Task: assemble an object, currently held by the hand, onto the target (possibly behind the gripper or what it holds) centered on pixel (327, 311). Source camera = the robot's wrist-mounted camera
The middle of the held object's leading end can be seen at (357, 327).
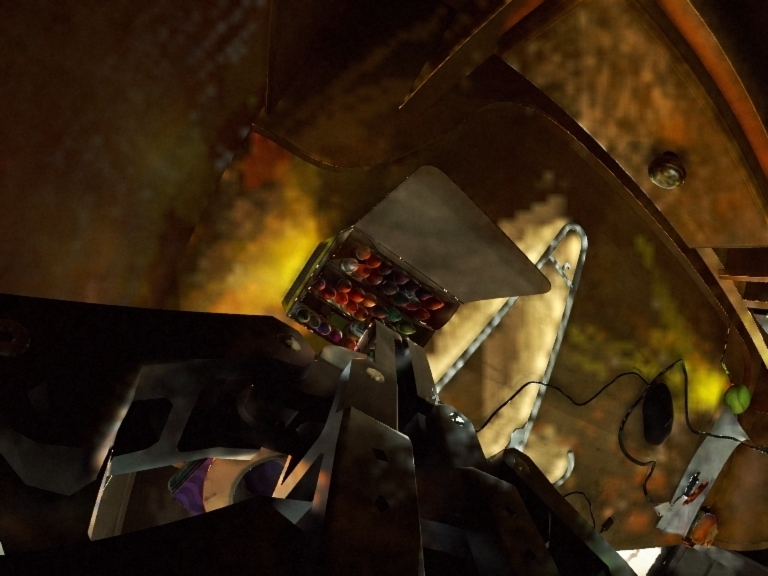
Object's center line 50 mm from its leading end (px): (373, 334)
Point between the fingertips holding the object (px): (381, 358)
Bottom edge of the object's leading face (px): (357, 334)
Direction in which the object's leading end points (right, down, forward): [-0.20, 0.04, 0.98]
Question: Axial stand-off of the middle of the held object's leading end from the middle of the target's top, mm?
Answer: Unclear when looking along the axis: roughly 75 to 106 mm. A look from the side would settle it.
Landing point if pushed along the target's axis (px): (328, 308)
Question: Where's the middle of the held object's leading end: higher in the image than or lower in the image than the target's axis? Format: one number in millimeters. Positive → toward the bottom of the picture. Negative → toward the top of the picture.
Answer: -1.9
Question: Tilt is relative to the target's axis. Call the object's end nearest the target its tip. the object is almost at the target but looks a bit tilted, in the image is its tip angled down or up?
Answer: its tip is angled down.
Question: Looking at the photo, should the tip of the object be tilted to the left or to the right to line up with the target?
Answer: To the left.
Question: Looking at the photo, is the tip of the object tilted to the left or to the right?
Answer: To the right.
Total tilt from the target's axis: 8°
